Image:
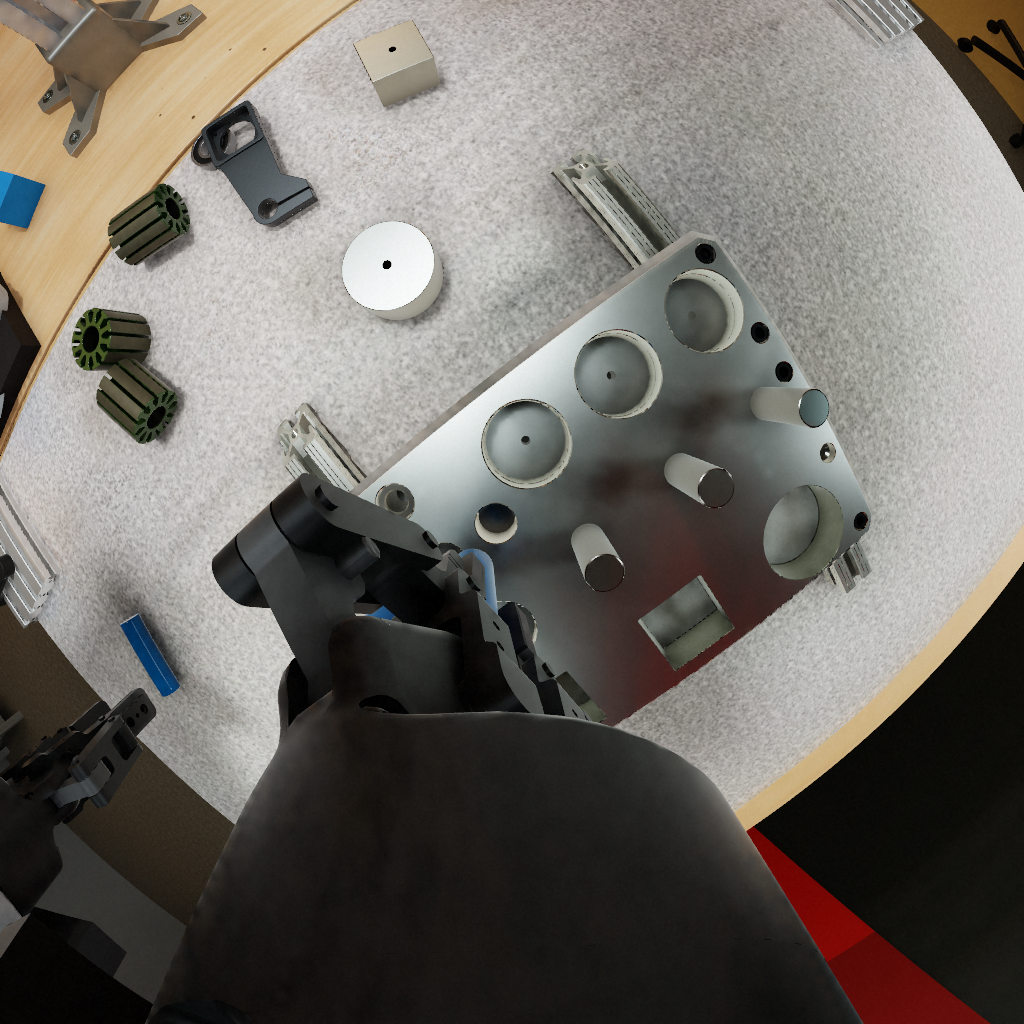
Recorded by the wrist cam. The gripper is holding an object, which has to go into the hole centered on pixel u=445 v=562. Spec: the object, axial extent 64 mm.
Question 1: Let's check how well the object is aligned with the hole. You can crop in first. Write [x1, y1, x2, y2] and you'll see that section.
[390, 500, 560, 670]
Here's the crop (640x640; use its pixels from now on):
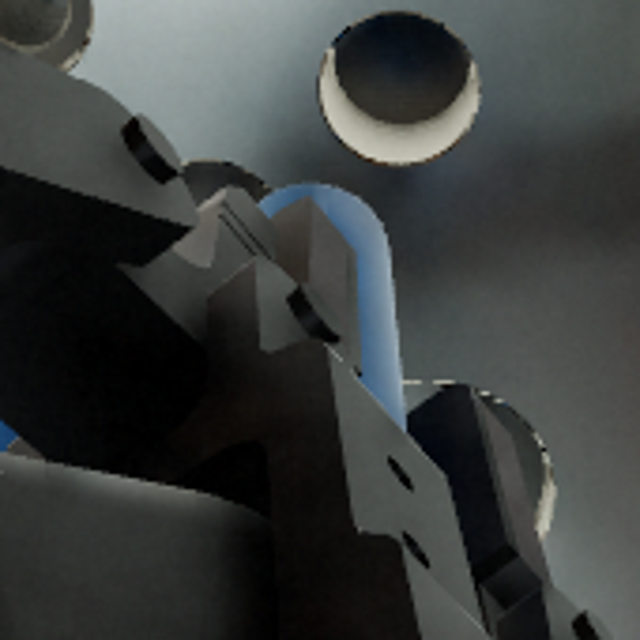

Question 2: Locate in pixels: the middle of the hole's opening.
(208, 234)

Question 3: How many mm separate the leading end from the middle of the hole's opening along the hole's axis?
10.2 mm

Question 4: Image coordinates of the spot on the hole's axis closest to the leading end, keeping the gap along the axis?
(197, 262)

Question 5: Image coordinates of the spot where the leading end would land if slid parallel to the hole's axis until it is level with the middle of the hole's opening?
(317, 227)

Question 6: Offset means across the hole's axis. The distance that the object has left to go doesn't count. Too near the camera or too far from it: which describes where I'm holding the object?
Too near the camera.
